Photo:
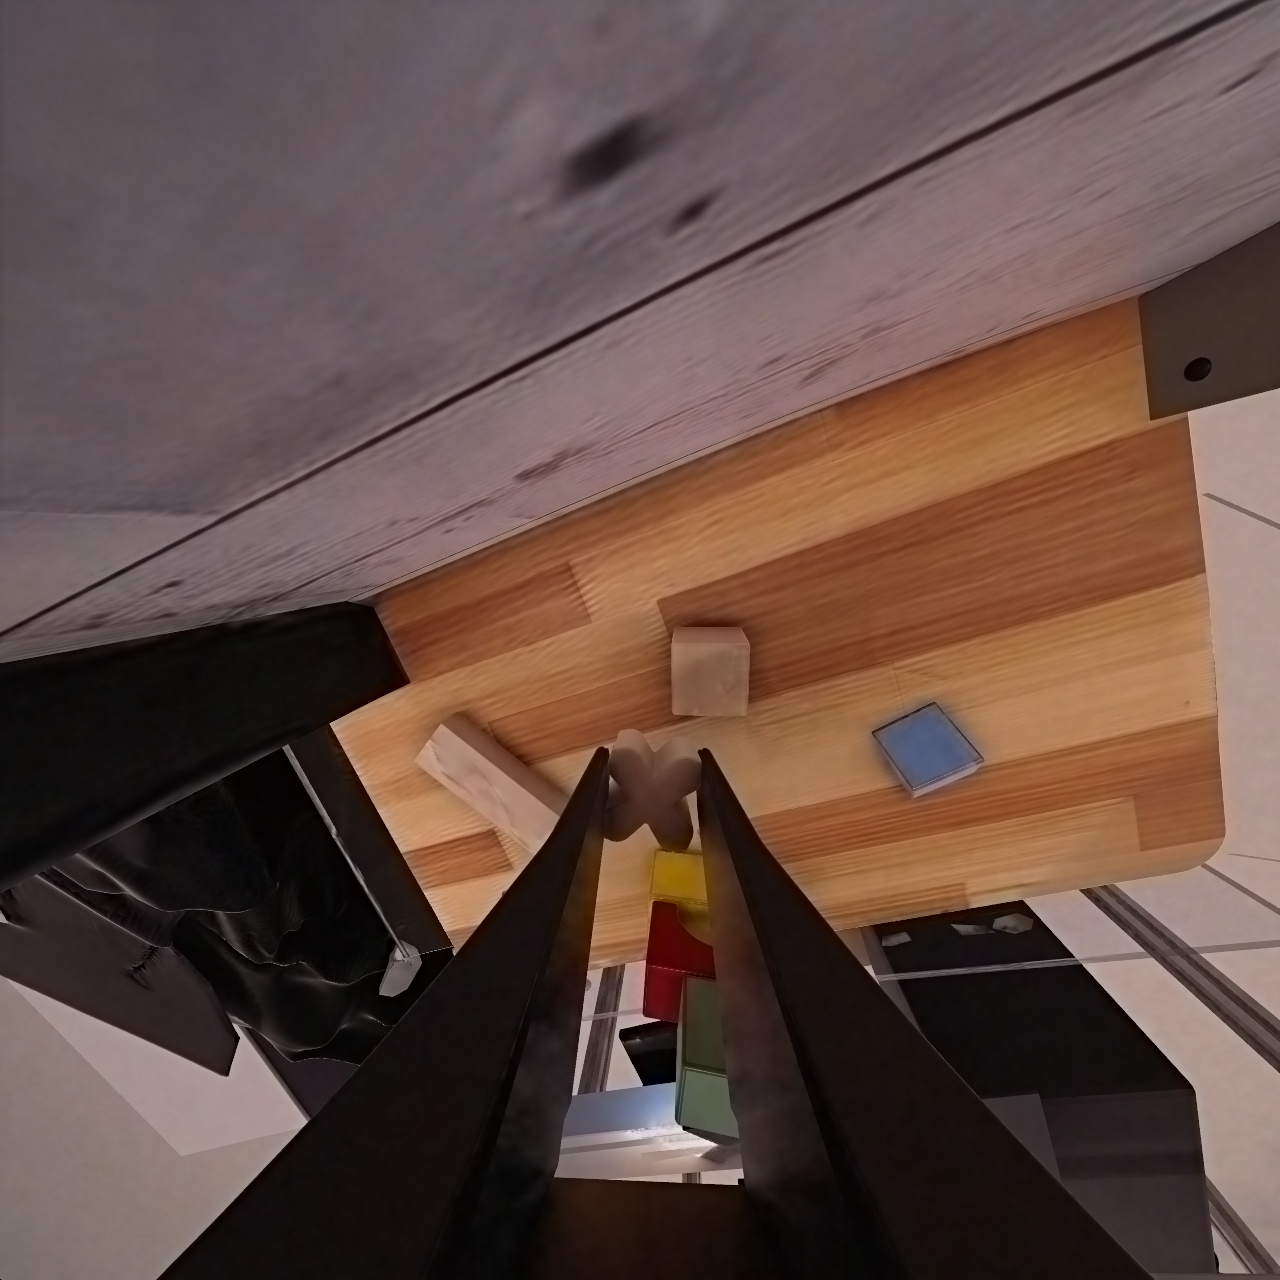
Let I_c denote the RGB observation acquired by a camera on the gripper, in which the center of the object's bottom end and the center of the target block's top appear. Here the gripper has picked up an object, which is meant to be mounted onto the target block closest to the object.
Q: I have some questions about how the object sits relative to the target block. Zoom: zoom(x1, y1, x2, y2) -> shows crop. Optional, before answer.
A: zoom(530, 570, 840, 880)
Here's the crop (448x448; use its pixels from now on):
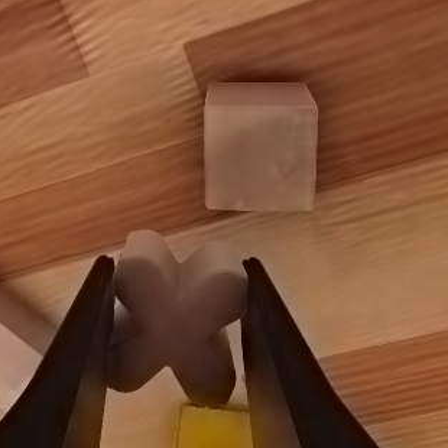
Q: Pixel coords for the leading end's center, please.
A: (175, 290)
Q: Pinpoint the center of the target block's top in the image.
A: (260, 160)
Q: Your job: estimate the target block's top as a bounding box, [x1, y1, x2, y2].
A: [203, 105, 319, 214]
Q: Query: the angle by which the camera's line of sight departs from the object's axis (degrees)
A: 17°
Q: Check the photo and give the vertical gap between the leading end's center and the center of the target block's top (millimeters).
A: 35.1 mm
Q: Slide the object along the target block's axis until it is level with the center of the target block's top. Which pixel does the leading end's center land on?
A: (187, 220)
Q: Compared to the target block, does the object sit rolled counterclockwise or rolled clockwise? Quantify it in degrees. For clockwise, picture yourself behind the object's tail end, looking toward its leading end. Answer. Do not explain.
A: clockwise, 9°
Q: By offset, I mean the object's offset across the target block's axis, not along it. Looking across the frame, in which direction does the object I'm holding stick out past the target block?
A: To the left.
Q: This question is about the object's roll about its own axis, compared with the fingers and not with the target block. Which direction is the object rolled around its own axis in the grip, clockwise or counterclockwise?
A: clockwise
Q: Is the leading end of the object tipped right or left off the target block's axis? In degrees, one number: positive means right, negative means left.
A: -5
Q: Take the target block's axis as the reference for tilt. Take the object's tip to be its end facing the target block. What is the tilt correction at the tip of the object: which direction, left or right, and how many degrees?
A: Right, 5°
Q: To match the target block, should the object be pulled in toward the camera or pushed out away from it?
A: Pulled in
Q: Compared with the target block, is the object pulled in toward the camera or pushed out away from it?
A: Pushed out
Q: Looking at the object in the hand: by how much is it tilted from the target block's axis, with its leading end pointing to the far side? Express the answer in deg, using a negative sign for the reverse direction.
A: +15
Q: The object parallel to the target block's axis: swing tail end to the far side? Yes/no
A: yes
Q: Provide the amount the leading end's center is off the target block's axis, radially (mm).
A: 27.1 mm
